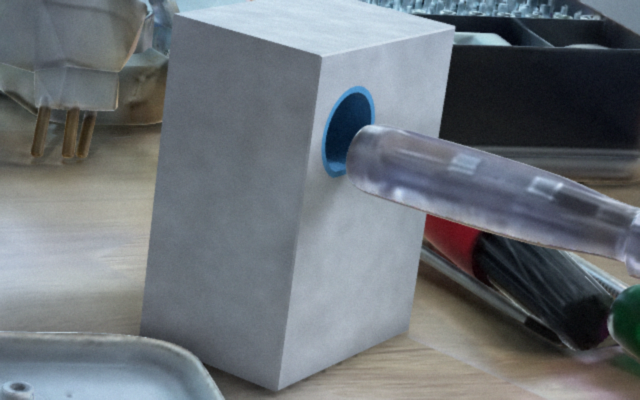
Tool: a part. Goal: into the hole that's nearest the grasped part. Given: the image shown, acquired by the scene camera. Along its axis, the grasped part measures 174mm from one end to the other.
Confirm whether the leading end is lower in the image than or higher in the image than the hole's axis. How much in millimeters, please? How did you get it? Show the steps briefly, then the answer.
Leading end at [358, 153], hole at [348, 132]
Gap along the axis ≈ 3.5 mm
Pushed straight in, it lands at [346, 149]
Its miss has a component of 17.1 px toward the bottom of the picture
Scale that way ≈ 4.24 px/mm
Offset = 17.1 / 4.24 = 4.0 mm
=> lower, 4.0 mm
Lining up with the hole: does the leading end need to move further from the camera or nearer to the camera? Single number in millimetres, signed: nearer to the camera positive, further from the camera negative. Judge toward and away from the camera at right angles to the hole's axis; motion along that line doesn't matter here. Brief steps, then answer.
Leading end at [358, 153], hole at [348, 132]
Gap along the axis ≈ 3.5 mm
Pushed straight in, it lands at [346, 149]
Its miss has a component of 2.8 px further from the camera
Scale that way ≈ 2.11 px/mm
Offset = 2.8 / 2.11 = 1.3 mm
=> 1.3
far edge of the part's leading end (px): [373, 158]
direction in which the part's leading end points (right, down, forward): [-0.81, -0.26, 0.52]
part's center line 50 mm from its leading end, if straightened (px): [546, 212]
